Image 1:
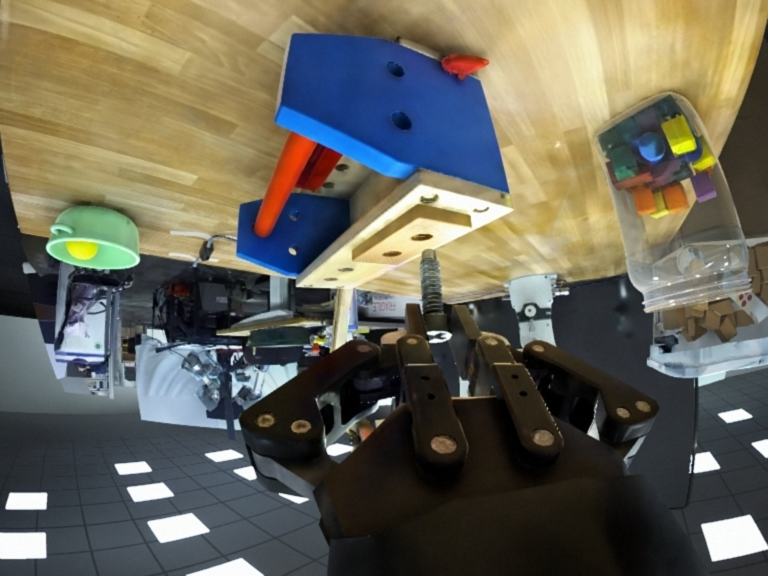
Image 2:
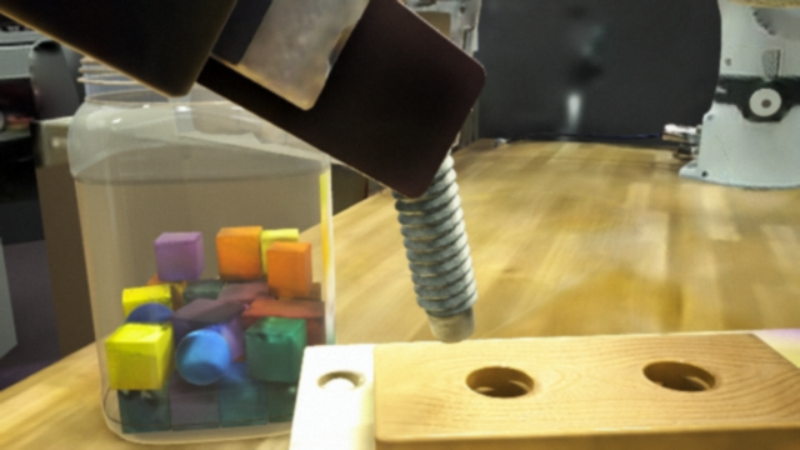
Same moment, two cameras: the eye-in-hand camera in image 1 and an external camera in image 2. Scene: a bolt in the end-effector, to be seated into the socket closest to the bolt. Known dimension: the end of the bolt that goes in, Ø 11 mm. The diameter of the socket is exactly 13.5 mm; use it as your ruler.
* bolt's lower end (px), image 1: (428, 252)
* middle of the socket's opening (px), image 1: (422, 237)
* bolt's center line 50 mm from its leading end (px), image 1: (434, 335)
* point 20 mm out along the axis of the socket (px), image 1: (425, 269)
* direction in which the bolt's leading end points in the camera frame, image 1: [0.00, -0.90, 0.44]
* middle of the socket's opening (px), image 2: (499, 380)
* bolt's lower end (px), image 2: (454, 331)
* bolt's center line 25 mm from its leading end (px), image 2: (430, 214)
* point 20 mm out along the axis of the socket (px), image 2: (502, 286)
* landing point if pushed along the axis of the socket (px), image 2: (454, 391)
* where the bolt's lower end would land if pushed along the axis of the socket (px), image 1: (426, 231)
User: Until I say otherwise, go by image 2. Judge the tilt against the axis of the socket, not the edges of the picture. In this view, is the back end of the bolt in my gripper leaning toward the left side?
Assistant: Yes
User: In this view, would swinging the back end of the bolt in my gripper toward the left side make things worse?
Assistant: Yes
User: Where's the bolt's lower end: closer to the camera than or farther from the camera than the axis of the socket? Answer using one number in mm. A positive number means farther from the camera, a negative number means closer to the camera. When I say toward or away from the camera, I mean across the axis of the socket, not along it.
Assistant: -5.2
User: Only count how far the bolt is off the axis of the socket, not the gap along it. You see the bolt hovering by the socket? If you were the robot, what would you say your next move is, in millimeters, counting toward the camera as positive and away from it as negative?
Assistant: -5.2 mm
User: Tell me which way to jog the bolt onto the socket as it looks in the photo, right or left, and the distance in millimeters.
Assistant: Right, 8.9 millimeters
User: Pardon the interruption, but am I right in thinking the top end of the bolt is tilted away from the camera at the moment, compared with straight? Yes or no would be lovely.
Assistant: No
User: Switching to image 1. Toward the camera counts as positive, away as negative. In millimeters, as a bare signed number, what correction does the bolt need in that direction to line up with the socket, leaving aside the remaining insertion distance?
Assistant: -9.9
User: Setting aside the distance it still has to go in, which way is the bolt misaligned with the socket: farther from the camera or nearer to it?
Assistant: Nearer
